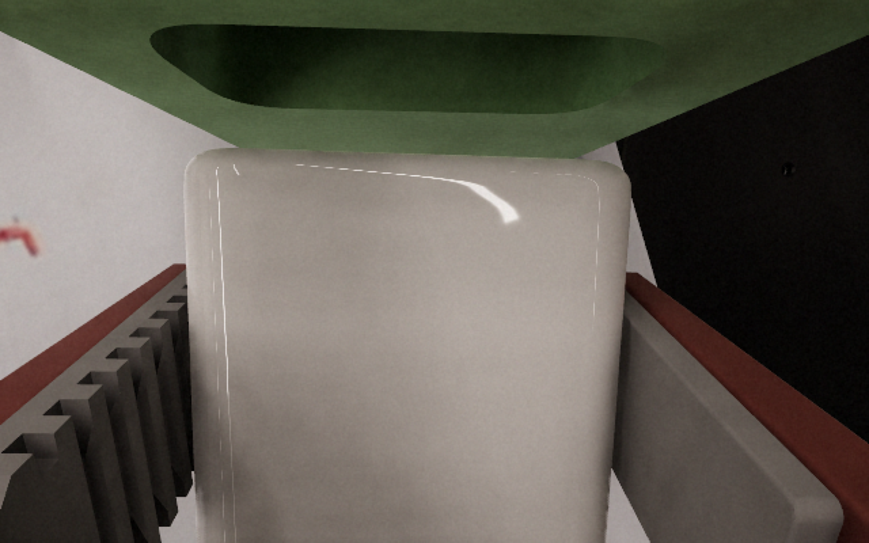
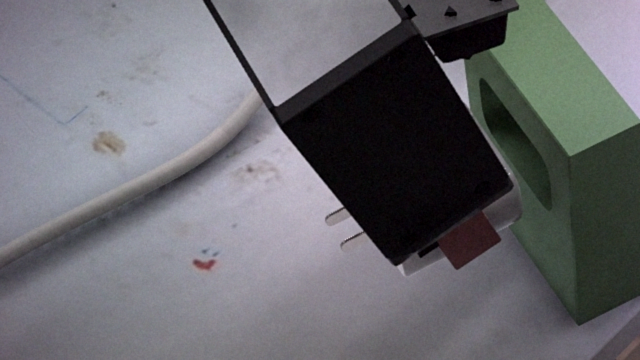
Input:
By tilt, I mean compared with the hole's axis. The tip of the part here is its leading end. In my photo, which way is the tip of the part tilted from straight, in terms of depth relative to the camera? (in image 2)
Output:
Toward the camera
